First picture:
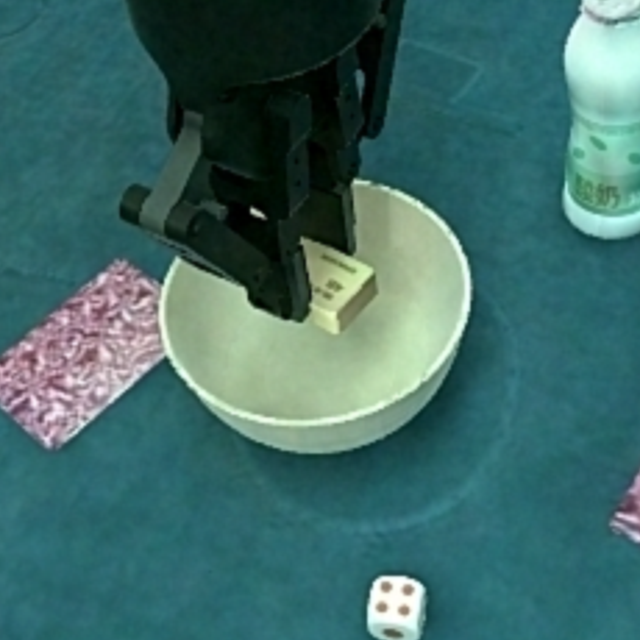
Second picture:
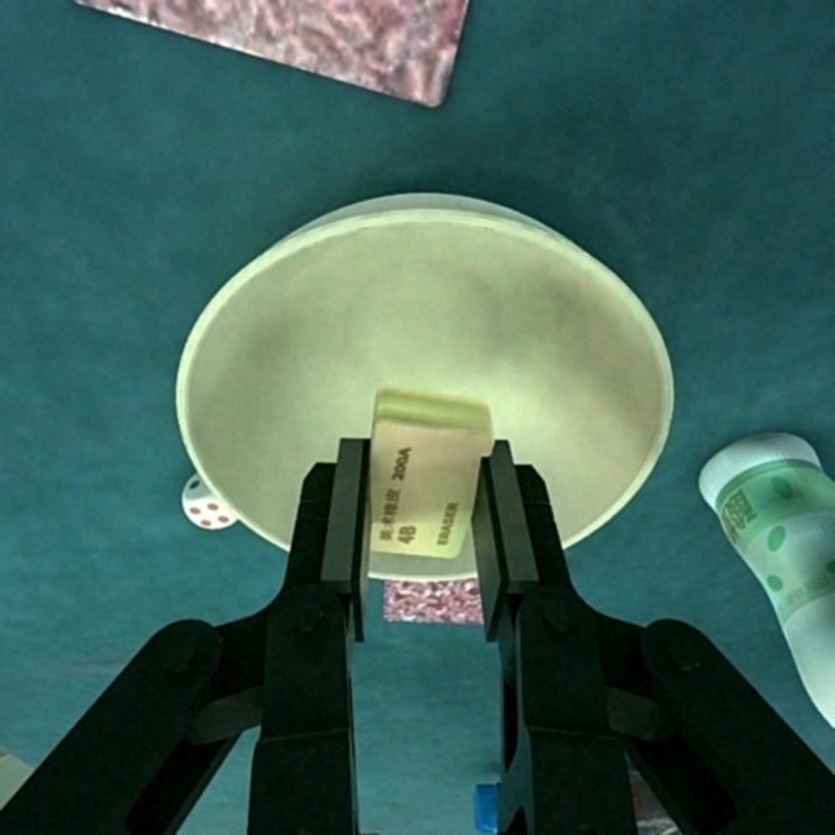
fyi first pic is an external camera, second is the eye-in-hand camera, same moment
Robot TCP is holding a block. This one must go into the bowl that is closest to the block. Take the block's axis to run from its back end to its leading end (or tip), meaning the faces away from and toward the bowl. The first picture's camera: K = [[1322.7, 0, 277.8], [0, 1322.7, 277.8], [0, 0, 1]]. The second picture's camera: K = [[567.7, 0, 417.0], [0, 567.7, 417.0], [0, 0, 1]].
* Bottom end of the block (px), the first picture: [313, 291]
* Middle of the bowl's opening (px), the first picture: [312, 292]
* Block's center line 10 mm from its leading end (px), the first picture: [309, 273]
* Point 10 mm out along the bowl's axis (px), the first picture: [308, 275]
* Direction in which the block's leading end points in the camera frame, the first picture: [0.16, 0.64, 0.75]
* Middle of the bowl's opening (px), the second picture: [424, 448]
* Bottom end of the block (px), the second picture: [420, 458]
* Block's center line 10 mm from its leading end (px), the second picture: [421, 489]
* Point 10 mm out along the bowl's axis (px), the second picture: [424, 478]
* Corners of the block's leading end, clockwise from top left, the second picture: [377, 381], [492, 394], [455, 520], [360, 512]
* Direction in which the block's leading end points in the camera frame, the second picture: [-0.01, -0.64, 0.77]
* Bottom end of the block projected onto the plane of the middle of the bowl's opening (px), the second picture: [420, 452]
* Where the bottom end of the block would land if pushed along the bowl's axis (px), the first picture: [314, 294]
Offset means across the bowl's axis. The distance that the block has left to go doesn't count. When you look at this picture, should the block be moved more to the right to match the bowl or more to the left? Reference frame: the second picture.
right
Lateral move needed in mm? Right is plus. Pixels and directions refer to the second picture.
0.8 mm
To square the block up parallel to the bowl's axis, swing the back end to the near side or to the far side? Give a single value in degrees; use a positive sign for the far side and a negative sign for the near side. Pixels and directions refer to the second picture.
1
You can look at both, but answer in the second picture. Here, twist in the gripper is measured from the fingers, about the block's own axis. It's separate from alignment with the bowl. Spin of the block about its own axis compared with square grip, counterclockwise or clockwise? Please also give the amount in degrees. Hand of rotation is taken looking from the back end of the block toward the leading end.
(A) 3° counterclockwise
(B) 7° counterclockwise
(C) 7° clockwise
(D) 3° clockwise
C
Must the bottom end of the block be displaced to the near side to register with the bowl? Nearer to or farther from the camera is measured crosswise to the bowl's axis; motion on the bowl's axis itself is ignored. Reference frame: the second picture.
Yes
